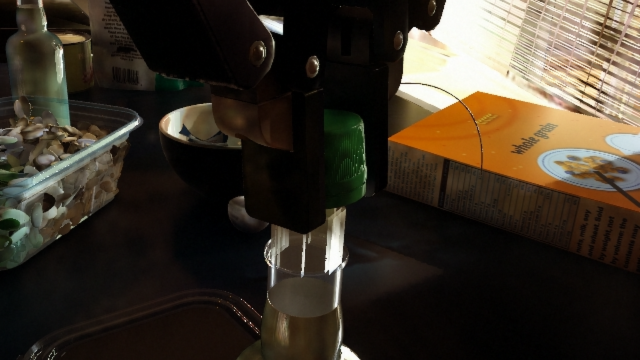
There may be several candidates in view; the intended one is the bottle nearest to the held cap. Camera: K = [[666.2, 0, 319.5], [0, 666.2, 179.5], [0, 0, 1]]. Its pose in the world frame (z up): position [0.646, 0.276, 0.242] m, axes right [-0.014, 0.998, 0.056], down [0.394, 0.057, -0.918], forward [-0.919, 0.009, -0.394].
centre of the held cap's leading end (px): (321, 192)
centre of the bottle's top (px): (309, 205)
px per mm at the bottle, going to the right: 3.6
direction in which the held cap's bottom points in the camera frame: [0.07, 0.93, 0.35]
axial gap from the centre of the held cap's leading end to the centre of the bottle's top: 0.35 cm
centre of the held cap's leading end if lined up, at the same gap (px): (309, 193)
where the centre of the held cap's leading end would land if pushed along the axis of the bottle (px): (320, 204)
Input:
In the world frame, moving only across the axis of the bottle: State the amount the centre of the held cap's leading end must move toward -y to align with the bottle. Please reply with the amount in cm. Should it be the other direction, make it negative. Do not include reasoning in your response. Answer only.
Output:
0.33
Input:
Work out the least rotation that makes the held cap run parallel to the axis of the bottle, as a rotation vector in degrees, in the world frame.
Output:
[-7, 3, 0]
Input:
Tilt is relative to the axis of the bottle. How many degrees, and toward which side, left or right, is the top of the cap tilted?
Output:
7 degrees, left
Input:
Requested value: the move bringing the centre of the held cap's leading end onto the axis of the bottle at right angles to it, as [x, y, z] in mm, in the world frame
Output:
[1.1, -3.3, 0.0]
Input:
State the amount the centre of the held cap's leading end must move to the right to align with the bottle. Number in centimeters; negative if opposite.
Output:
-0.32
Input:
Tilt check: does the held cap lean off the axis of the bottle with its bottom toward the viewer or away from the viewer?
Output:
toward
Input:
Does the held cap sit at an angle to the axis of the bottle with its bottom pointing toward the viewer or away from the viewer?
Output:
toward
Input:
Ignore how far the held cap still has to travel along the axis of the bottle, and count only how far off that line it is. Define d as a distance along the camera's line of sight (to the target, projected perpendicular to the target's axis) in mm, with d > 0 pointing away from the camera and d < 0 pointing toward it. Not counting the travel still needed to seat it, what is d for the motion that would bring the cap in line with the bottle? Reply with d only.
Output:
-1.1
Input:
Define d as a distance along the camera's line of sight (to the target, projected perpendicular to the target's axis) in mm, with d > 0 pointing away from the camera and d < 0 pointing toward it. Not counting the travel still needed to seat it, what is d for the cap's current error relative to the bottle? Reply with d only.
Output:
1.1
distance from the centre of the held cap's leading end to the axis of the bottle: 0.34 cm
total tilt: 7 deg
